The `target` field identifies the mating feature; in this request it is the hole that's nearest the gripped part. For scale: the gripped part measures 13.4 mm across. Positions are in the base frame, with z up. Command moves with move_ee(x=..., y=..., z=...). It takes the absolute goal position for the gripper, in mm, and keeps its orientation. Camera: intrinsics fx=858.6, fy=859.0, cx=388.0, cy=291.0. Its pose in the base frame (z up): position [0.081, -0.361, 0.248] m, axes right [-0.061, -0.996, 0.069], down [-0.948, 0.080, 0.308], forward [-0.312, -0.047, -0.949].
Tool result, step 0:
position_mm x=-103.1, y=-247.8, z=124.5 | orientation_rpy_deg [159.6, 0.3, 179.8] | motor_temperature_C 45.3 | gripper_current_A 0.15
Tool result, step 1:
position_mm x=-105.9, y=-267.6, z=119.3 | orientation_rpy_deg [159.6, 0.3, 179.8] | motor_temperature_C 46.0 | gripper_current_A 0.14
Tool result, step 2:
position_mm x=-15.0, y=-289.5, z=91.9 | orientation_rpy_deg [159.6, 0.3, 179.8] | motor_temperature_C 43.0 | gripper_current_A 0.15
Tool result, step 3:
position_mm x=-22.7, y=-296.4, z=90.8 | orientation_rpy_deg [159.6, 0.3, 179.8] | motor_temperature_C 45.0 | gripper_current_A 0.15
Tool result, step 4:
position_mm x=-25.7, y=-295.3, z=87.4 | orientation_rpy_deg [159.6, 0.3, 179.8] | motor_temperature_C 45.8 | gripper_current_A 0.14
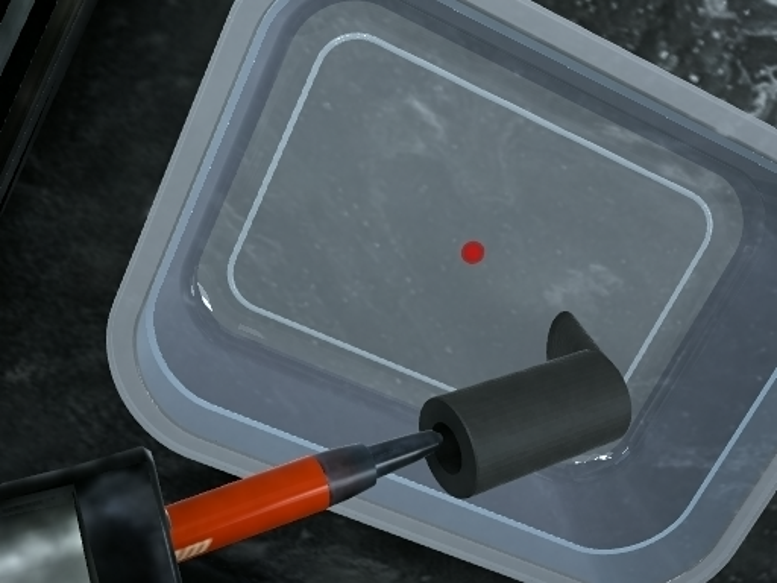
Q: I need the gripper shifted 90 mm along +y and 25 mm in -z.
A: move_ee(x=-25.7, y=-205.3, z=62.4)

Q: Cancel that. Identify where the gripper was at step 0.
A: x=-103.1, y=-247.8, z=124.5

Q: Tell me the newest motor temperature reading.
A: 45.8 C
